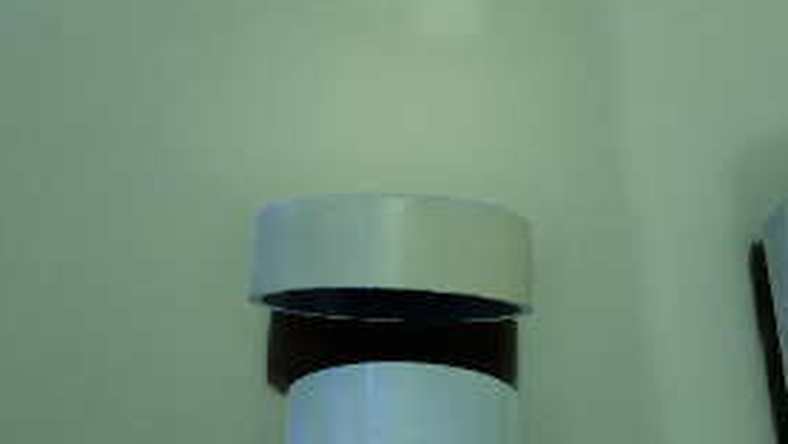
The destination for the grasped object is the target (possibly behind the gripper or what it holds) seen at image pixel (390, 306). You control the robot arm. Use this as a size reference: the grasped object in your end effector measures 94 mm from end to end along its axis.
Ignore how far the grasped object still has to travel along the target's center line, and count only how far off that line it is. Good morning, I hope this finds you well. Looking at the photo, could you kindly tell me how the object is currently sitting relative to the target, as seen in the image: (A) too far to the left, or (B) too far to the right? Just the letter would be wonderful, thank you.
B
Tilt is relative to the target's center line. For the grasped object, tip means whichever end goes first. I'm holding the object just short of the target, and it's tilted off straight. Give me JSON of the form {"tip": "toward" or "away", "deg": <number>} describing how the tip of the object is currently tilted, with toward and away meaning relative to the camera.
{"tip": "away", "deg": 13}
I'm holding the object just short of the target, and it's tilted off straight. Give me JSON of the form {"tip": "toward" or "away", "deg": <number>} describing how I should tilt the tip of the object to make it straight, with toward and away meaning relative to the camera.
{"tip": "toward", "deg": 13}
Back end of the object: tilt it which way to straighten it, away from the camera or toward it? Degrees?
Away from the camera, 13°
